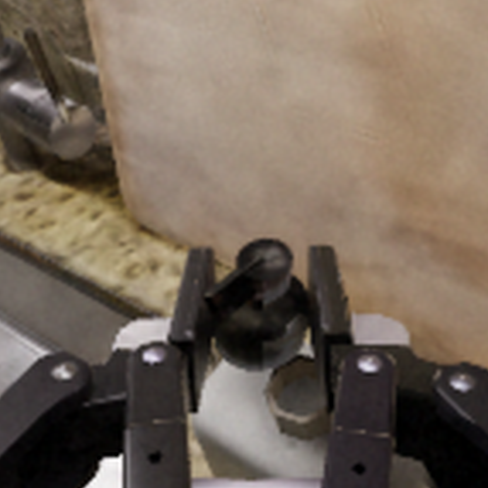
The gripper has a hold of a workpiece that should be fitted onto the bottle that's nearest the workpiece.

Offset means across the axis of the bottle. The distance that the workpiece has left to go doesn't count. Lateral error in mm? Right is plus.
-7 mm
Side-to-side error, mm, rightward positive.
-7 mm
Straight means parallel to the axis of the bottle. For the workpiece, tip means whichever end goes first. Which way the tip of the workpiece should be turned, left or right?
It should be turned to the right.
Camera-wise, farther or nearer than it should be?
Farther
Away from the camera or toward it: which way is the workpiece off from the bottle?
away
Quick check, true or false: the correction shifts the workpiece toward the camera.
True
